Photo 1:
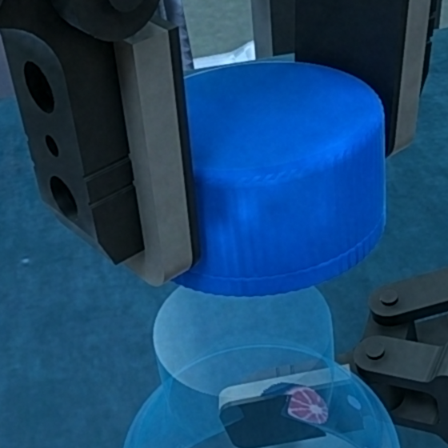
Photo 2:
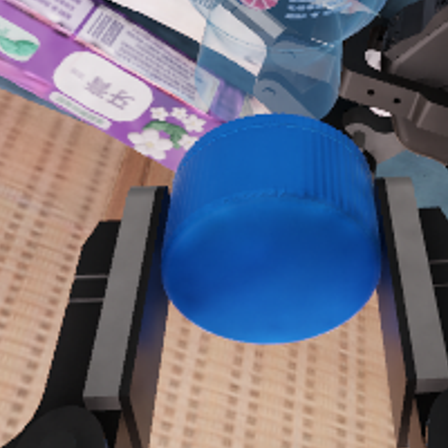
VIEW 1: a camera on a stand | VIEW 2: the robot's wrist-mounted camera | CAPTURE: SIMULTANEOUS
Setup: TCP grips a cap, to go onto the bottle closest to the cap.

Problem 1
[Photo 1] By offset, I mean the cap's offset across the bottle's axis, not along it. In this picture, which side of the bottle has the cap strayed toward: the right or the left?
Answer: It has strayed toward the right.
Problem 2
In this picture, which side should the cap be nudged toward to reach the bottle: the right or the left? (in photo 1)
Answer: It should be nudged toward the left.
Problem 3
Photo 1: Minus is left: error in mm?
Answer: 5.1 mm
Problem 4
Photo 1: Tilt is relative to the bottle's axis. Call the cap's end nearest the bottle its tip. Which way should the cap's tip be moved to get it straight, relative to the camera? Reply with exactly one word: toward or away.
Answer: away
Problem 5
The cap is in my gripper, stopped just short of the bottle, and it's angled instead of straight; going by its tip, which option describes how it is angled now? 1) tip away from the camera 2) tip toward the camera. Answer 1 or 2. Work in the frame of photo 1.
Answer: 2
